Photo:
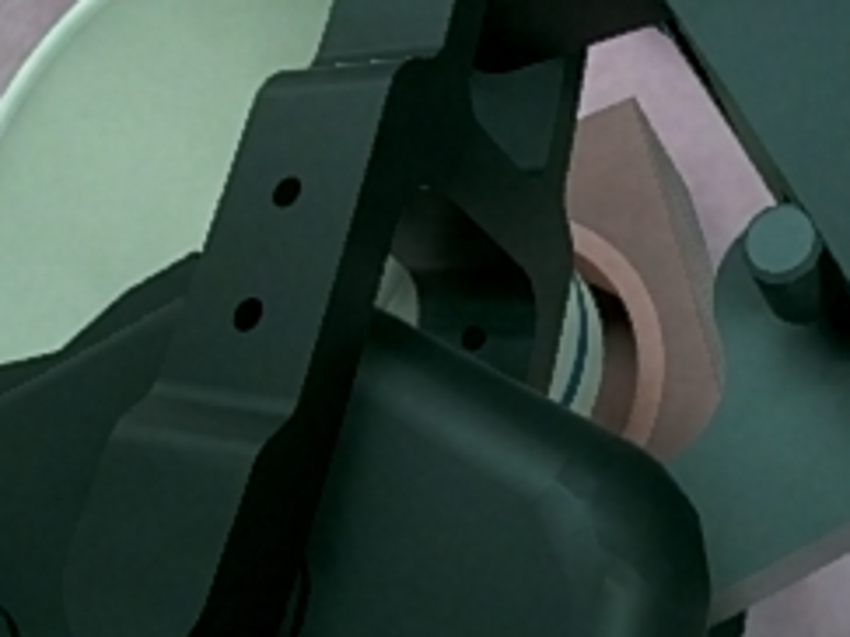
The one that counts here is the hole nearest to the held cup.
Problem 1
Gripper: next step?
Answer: Move the held cup 1 mm left and 2 mm up in the image. Then push it straight in.
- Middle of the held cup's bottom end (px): [462, 368]
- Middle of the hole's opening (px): [486, 378]
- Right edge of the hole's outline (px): [636, 342]
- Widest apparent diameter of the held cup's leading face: 296 px
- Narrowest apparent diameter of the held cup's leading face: 253 px
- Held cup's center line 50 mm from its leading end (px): [308, 270]
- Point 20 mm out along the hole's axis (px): [442, 349]
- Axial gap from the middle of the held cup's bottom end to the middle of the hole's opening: 15 mm
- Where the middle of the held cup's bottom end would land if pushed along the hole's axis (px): [493, 388]
